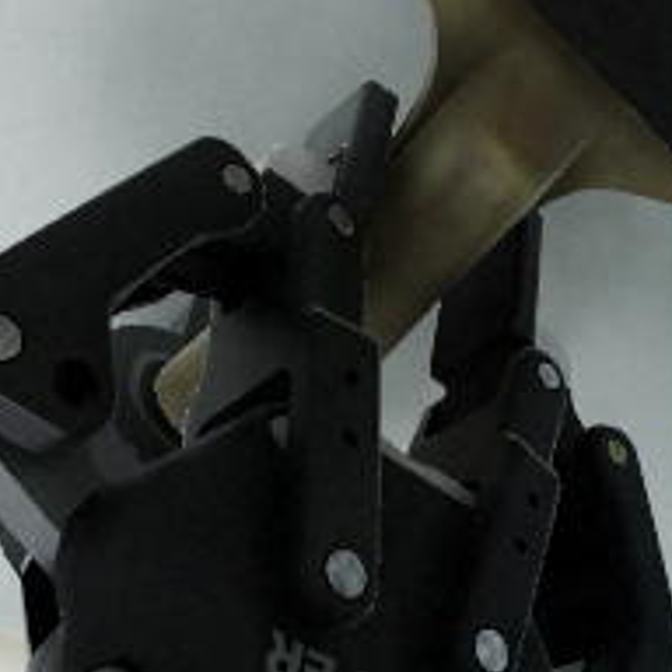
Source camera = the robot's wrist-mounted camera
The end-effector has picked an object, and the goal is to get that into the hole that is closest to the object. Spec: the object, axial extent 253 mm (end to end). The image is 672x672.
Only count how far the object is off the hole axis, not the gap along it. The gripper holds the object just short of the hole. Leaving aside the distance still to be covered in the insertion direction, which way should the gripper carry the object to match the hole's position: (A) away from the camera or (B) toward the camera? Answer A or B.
A

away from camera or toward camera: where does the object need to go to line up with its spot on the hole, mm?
away from camera, 7.6 mm

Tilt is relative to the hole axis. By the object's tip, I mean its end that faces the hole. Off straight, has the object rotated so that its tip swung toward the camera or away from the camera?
Toward the camera

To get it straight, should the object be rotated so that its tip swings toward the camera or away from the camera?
Away from the camera
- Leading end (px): (216, 431)
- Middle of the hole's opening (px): (212, 425)
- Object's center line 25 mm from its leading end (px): (297, 345)
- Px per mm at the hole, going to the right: 4.8
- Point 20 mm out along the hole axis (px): (272, 361)
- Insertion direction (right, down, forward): [-0.65, 0.69, 0.32]
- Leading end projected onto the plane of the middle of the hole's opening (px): (206, 442)
